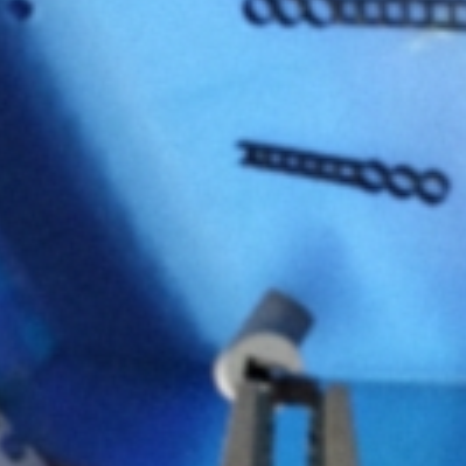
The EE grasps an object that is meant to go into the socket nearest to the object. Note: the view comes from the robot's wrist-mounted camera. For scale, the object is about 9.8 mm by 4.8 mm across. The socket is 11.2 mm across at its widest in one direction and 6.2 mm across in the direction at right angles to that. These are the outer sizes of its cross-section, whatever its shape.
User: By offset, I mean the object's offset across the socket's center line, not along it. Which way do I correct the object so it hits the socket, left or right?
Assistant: left
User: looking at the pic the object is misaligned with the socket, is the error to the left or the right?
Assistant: to the right
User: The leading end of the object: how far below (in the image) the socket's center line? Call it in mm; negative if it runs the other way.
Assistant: +2
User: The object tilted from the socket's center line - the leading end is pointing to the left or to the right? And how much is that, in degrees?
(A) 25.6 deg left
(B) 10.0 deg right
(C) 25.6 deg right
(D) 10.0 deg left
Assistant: B
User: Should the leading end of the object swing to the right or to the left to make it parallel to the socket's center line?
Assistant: Left
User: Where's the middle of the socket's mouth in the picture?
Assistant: (265, 372)
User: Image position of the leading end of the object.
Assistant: (292, 380)
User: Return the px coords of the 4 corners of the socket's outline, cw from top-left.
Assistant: (249, 357), (287, 367), (281, 388), (243, 377)
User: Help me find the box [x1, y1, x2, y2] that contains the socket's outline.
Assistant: [243, 357, 287, 388]
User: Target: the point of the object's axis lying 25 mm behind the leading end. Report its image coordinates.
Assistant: (292, 383)
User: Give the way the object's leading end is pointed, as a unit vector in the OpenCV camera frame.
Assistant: [0.02, 0.30, 0.95]
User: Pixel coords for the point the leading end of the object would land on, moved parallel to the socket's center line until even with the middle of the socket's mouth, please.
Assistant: (279, 379)
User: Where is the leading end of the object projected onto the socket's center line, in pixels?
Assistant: (276, 373)
